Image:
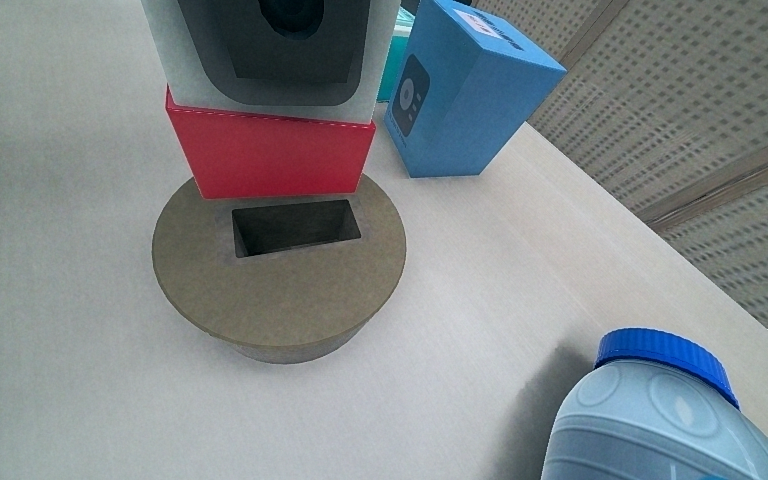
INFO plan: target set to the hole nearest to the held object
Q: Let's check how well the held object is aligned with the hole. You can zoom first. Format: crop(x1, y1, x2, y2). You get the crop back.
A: crop(140, 90, 450, 400)
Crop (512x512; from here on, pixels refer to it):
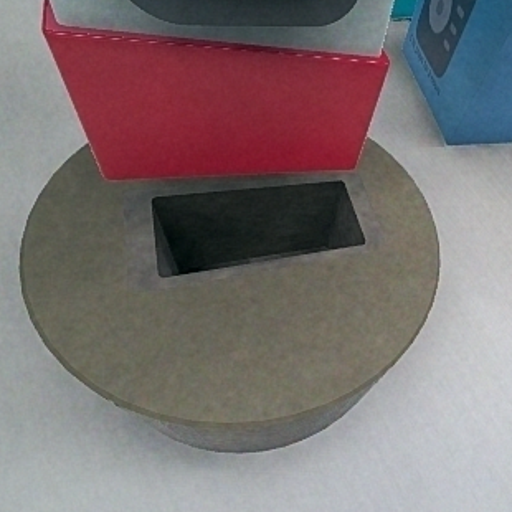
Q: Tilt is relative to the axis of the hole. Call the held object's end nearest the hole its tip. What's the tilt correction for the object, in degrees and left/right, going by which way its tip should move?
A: 2.4° right
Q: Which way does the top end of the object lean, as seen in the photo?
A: Right
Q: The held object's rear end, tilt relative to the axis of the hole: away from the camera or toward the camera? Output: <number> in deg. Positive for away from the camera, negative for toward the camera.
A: +0.8
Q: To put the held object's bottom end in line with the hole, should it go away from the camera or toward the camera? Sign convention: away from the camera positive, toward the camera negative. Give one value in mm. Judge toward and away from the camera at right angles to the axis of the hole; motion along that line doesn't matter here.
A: -5.9
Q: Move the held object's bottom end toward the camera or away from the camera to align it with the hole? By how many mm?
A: Toward, 5.9 mm
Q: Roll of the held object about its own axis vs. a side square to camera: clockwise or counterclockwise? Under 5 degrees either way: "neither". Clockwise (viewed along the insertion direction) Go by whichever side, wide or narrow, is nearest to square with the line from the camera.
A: Counterclockwise
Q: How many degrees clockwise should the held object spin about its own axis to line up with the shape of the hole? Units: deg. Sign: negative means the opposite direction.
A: -0.1
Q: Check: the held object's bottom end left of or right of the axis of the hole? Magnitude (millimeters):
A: Left, 4.0 mm
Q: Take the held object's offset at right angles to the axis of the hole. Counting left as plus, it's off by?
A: 4.0 mm
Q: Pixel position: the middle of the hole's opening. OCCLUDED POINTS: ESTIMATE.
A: x=264, y=222
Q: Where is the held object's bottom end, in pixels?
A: x=238, y=137
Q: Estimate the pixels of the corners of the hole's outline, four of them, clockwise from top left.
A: x=150, y=197, x=343, y=180, x=367, y=244, x=158, y=278
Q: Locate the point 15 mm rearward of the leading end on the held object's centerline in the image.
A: x=238, y=57
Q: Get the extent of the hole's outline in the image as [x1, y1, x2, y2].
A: [150, 180, 367, 278]
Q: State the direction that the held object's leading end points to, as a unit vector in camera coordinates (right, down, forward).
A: [-0.32, 0.53, 0.78]
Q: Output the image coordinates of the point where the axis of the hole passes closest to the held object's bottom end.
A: x=264, y=164
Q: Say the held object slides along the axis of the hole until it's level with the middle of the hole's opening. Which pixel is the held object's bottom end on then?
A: x=243, y=198
